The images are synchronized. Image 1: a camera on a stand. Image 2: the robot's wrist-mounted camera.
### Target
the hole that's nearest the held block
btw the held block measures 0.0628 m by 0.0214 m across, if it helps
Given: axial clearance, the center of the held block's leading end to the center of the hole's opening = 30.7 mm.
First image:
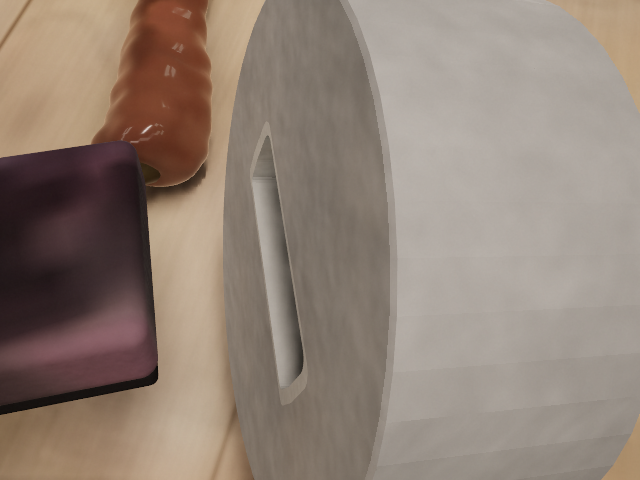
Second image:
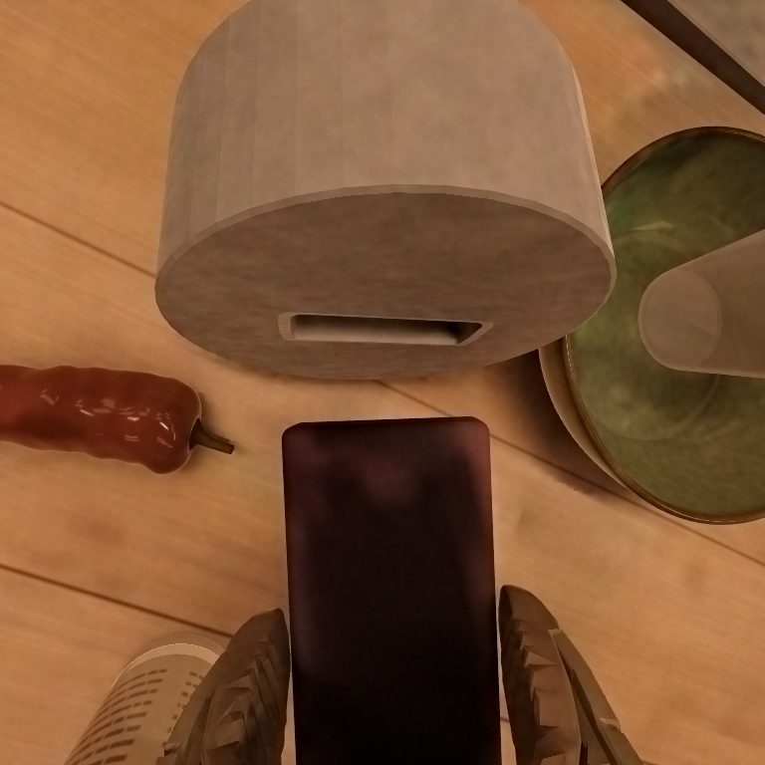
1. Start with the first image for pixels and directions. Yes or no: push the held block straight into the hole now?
No. Swing the held block's back end 9 degrees up in the image and 11 degrees toward the camera, pivoting on its leading end. Turn it 15 degrees clockwise, as seen from its back end. Move the held block 2.3 mm down in the image. Then slide it straight in.
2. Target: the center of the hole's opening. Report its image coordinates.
(274, 258)
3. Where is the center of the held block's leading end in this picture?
(148, 251)
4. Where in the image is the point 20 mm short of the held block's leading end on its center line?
(60, 265)
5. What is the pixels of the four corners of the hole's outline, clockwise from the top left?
(268, 128), (305, 367), (281, 395), (251, 176)
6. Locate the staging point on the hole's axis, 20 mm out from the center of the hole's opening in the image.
(194, 260)
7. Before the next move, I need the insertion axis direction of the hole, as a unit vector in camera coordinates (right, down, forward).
[0.94, -0.01, 0.33]
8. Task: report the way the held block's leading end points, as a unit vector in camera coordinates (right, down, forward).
[0.98, -0.17, 0.14]
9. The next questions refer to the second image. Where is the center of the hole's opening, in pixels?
(385, 331)
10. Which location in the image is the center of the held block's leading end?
(384, 420)
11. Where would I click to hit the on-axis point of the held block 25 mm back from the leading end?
(387, 498)
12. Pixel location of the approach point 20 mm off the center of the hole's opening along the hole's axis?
(388, 388)
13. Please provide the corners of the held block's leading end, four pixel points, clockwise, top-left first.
(281, 427), (298, 420), (475, 413), (488, 420)
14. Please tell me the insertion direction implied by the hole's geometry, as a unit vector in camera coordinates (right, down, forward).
[-0.04, -0.97, 0.24]
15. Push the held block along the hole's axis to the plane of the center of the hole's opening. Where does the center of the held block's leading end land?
(381, 329)
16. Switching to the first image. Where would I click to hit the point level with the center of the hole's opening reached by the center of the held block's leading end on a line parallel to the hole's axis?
(274, 249)
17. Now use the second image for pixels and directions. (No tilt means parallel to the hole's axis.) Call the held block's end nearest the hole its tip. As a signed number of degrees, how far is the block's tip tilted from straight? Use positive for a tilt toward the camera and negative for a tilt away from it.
+14°
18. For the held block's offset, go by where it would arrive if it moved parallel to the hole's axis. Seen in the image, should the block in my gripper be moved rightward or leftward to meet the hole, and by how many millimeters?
Rightward, 1.7 mm
